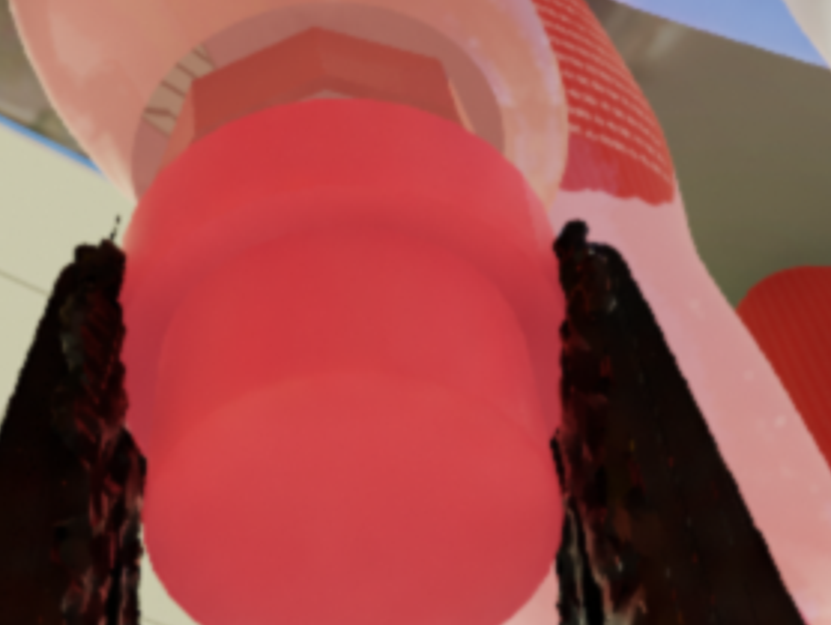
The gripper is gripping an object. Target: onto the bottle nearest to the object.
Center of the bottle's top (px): [328, 221]
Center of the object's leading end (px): [337, 291]
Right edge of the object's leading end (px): [560, 261]
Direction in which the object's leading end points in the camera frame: [0.02, -0.48, 0.88]
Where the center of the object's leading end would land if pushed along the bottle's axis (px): [325, 222]
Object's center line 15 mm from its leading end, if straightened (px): [362, 427]
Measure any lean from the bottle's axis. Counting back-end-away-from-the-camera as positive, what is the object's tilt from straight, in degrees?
-5 degrees
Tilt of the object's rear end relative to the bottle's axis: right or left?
Left
